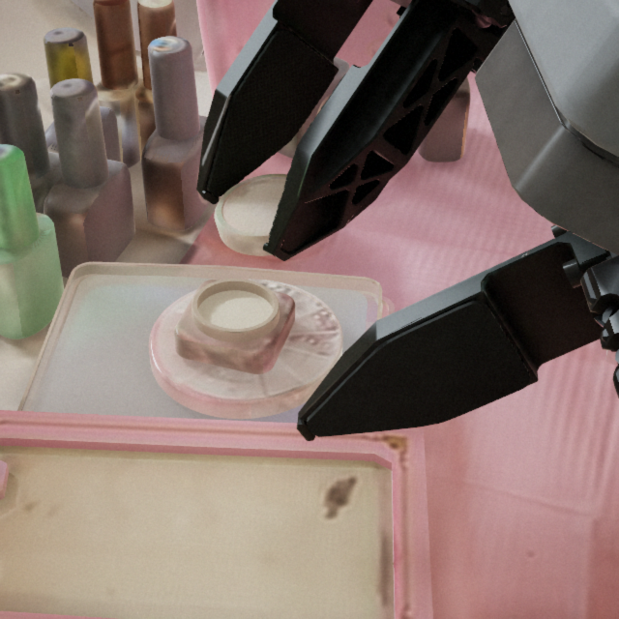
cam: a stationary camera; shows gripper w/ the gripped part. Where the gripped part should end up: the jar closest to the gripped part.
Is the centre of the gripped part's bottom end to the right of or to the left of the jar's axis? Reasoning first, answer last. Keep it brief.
Bottom at (271, 222), jar at (235, 304)
Gap along the axis ≈ 23.4 mm
Pushed straight on, it lands at (272, 286)
Its miss has a component of 37.7 px to the right
Scale that way ≈ 3.38 px/mm
Offset = 37.7 / 3.38 = 11.2 mm
Final answer: Right
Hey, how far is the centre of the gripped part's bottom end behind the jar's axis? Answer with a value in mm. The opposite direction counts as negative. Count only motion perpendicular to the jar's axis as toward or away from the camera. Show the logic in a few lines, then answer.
Bottom at (271, 222), jar at (235, 304)
Gap along the axis ≈ 23.4 mm
Pushed straight on, it lands at (272, 286)
Its miss has a component of 16.3 px away from the viewer
Scale that way ≈ 2.08 px/mm
Offset = 16.3 / 2.08 = 7.8 mm
Final answer: 7.8
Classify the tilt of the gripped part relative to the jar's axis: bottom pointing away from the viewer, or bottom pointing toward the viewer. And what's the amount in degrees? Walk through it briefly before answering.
Bottom at (271, 222)
10 mm back along its center line: (264, 194)
If it were straight, that would be at (270, 192)
The difference has a component of 1.0 px toward the viewer
At about 1.95 px/mm, that's 1.0 / 1.95 = 0.5 mm
Its upper end leans asin(0.5 / 10) = 3° that way, so its bottom points away from the viewer
Final answer: Away, 3°
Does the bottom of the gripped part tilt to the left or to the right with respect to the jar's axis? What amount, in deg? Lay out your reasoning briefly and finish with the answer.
Bottom at (271, 222)
10 mm back along its center line: (264, 194)
If it were straight, that would be at (270, 192)
The difference has a component of 6.6 px to the left
At about 3.58 px/mm, that's 6.6 / 3.58 = 1.8 mm
Its upper end leans asin(1.8 / 10) = 10° that way, so its bottom points to the right
Final answer: Right, 10°
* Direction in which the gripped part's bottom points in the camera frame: [0.17, 0.73, 0.66]
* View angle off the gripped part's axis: 53°
